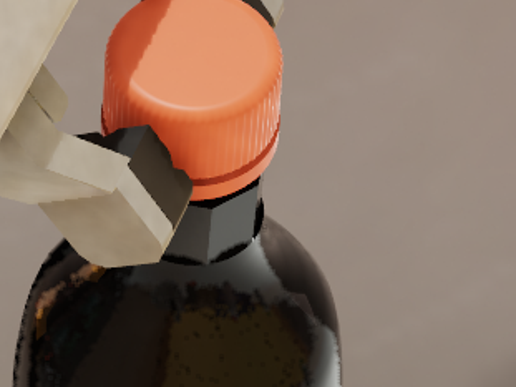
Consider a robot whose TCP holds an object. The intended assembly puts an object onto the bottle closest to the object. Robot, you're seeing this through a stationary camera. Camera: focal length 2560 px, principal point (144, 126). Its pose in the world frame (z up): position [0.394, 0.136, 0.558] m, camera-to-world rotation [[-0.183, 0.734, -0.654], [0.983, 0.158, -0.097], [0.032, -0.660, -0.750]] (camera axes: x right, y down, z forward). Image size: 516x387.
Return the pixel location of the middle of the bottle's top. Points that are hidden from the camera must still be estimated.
(195, 153)

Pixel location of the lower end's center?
(189, 130)

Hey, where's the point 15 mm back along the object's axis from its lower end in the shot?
(192, 74)

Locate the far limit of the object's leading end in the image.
(194, 62)

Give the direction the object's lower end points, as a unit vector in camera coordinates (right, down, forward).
[-0.02, 0.62, 0.78]

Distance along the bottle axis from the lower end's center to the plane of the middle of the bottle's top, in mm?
2.2 mm

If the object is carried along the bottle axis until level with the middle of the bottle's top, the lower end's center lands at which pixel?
(189, 139)

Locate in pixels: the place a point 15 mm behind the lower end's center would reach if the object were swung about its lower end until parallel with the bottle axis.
(193, 71)

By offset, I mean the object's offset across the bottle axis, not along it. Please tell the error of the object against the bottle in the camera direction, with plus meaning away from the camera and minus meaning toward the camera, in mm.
+3.0 mm

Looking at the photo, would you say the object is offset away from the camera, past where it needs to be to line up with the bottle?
Yes

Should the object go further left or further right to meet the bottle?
right

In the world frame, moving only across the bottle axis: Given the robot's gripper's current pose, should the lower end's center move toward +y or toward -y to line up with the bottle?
+y

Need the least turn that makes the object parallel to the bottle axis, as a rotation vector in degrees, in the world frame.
[0, -3, 0]

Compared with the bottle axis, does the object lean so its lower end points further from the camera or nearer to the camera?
further

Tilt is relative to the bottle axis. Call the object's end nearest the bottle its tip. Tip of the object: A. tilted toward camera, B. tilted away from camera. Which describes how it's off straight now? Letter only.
B

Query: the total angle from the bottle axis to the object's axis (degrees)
3

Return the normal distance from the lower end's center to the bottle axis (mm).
3.3
